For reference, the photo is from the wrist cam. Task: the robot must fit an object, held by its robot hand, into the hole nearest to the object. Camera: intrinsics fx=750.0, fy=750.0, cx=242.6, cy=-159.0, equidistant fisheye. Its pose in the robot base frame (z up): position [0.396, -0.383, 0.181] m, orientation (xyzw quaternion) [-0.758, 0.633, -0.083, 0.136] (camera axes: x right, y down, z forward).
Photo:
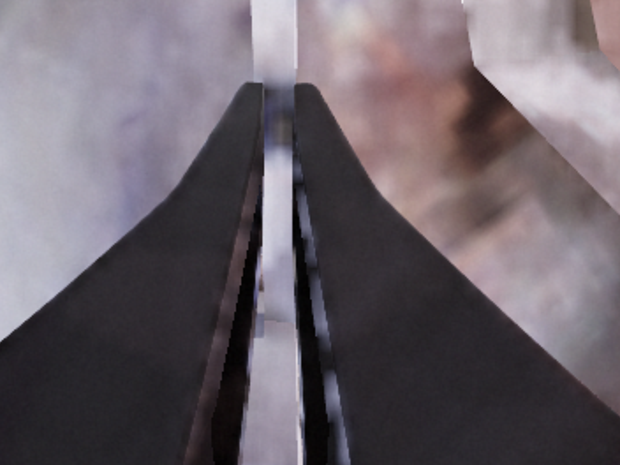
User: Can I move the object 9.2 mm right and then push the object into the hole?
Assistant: Not yet. That move goes the wrong way. Tilt the object's rear end 13° farther from the camera, pivoting on its leading end. Turn it 8° counterclockwise, as seen from its rear end. Move the object 9.2 mm left. Then push it straight in.

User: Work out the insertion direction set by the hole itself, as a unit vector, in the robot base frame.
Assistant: [-0.90, -0.16, -0.41]

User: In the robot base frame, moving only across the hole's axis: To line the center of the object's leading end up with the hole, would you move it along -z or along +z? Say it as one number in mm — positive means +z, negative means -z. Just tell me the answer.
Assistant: -0.5

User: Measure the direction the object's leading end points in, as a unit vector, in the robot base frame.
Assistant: [-0.78, -0.14, -0.61]

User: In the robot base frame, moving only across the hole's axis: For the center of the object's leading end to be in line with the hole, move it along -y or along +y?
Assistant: +y

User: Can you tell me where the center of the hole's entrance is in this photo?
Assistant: (234, 324)

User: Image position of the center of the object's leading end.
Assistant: (280, 317)

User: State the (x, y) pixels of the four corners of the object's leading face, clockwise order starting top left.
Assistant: (266, 312), (296, 315), (295, 323), (264, 320)

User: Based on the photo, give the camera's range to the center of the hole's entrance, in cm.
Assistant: 15.9 cm

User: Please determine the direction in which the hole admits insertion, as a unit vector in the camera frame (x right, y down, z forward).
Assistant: [0.01, 0.99, 0.11]

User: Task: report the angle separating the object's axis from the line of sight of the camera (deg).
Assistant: 34

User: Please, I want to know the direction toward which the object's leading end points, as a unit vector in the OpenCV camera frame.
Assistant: [0.03, 0.94, 0.34]

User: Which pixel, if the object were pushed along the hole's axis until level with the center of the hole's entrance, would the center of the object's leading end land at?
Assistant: (280, 326)
